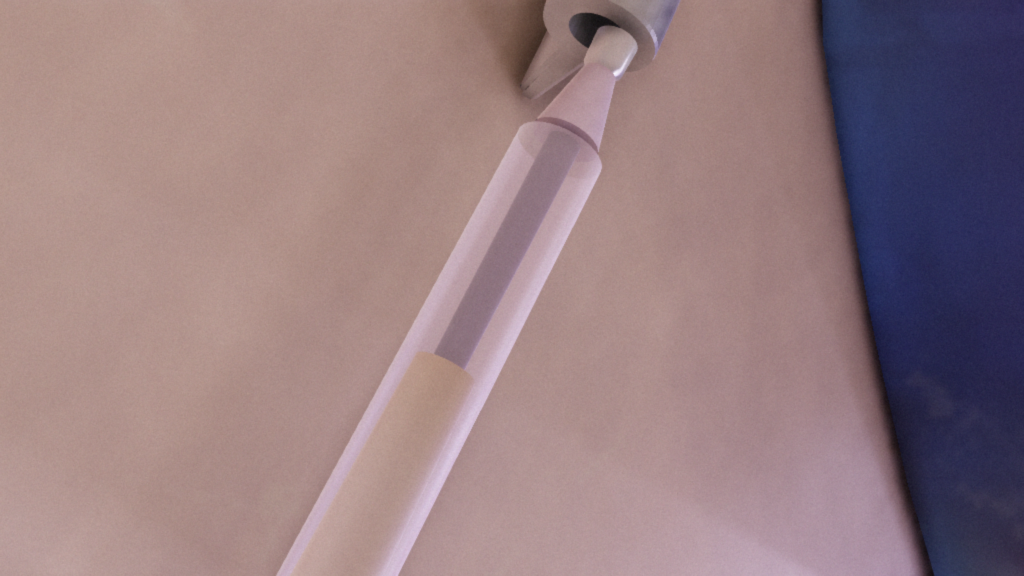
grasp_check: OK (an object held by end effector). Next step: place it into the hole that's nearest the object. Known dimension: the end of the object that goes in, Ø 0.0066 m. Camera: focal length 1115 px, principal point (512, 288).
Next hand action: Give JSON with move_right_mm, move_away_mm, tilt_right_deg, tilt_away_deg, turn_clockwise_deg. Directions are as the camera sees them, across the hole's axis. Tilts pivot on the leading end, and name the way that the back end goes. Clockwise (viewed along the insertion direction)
{"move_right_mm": -2.3, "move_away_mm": 2.0, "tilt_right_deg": 2, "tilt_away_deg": 1, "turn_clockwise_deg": 0}
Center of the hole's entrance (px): (598, 34)
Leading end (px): (616, 41)
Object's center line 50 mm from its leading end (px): (419, 419)
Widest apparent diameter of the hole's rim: 64 px
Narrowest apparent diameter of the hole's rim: 35 px
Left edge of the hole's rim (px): (569, 20)
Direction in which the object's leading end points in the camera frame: [0.43, -0.83, 0.35]
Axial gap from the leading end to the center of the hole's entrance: 1 mm
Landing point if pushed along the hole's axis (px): (620, 33)
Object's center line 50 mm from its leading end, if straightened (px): (437, 430)
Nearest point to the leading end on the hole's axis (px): (595, 41)
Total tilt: 3°
